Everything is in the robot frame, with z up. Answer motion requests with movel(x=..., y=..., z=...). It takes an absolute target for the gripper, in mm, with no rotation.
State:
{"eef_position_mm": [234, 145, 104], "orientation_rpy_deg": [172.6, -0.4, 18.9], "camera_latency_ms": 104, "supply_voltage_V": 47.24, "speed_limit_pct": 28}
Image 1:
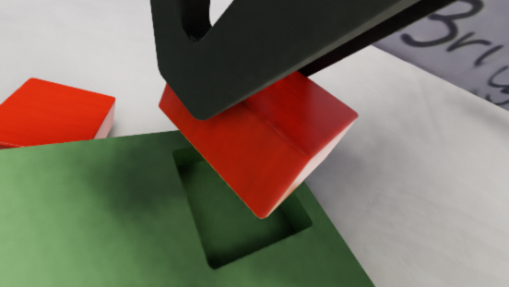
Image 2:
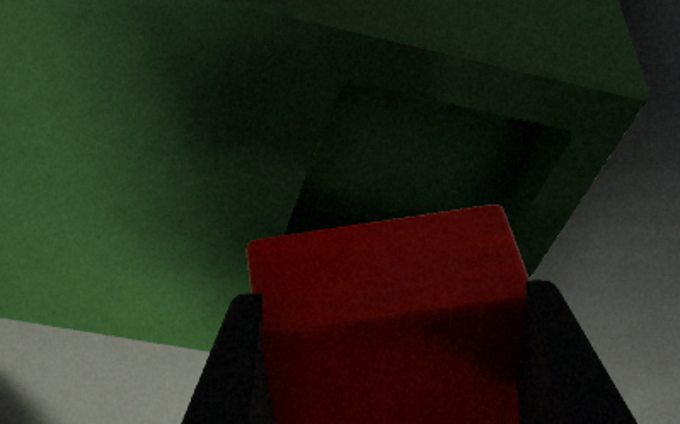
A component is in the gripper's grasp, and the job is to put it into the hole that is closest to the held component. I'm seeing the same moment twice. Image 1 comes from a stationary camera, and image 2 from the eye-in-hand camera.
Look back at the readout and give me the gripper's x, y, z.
[234, 145, 104]
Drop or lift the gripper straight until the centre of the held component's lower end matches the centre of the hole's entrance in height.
movel(x=234, y=145, z=80)
